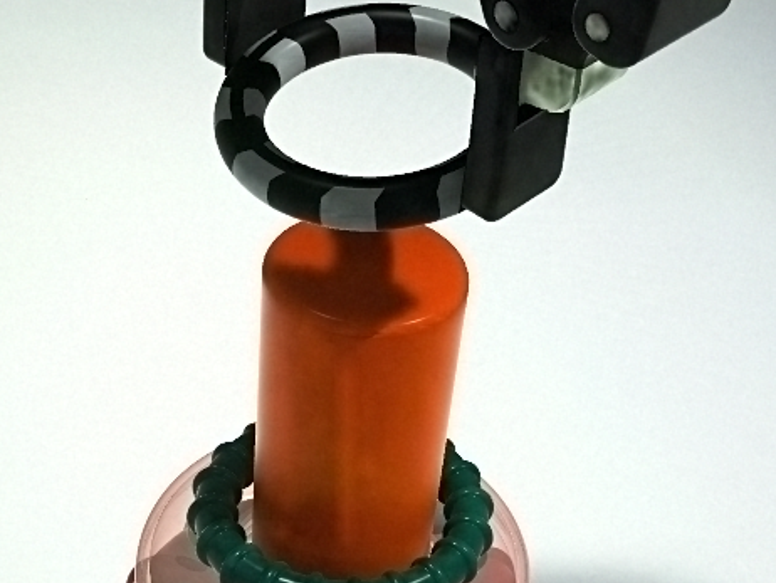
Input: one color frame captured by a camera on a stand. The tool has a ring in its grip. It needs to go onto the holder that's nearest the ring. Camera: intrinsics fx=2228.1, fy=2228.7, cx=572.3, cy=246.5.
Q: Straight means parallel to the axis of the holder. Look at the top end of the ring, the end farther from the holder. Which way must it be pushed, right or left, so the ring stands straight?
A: Right
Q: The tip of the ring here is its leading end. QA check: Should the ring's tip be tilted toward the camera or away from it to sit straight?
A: The tip should be tilted 8° toward the camera.
